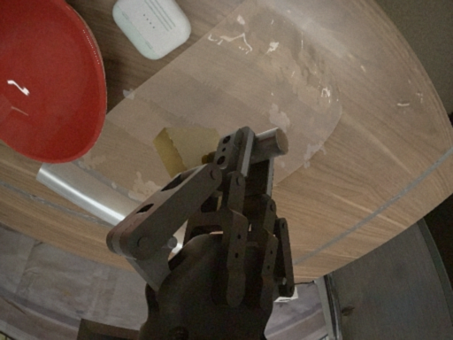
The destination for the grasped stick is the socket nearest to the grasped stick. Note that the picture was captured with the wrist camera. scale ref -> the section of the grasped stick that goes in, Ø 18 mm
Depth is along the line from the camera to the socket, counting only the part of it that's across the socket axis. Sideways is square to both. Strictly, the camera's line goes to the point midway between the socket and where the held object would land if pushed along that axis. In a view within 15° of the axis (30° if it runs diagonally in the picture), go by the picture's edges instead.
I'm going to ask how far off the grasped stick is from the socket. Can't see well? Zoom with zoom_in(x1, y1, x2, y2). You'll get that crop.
zoom_in(180, 100, 290, 210)
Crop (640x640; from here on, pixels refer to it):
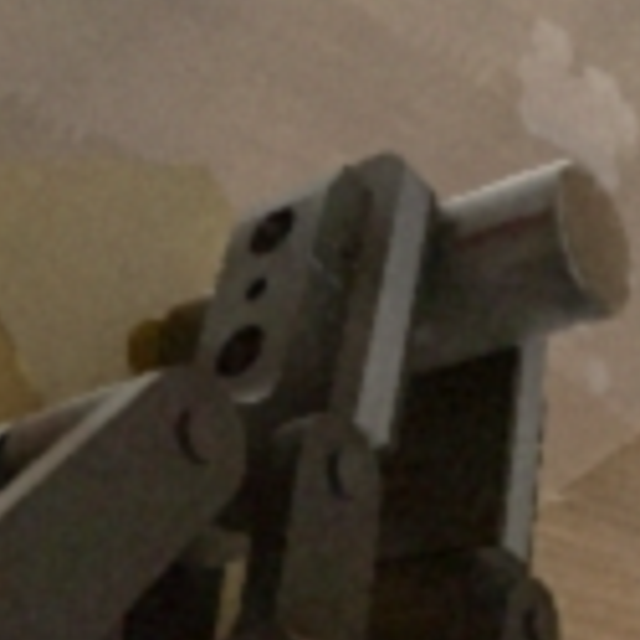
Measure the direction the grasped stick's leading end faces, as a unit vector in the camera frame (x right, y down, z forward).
[-0.74, 0.21, 0.63]
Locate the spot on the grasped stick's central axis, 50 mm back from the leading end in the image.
(510, 264)
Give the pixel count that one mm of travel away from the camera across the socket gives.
3.9
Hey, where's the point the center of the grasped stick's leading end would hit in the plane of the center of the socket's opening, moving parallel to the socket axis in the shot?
(180, 380)
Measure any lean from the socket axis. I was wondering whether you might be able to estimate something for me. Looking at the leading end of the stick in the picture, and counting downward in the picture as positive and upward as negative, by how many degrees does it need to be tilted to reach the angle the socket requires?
+15°
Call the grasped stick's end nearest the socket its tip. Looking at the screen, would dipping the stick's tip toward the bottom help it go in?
Yes
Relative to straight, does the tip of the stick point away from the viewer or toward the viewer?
away
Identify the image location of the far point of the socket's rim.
(211, 356)
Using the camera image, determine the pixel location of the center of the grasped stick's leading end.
(199, 365)
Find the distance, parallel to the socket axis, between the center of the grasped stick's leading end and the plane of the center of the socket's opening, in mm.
4 mm
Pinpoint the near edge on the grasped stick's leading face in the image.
(161, 391)
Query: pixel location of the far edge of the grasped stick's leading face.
(235, 341)
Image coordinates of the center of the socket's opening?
(181, 380)
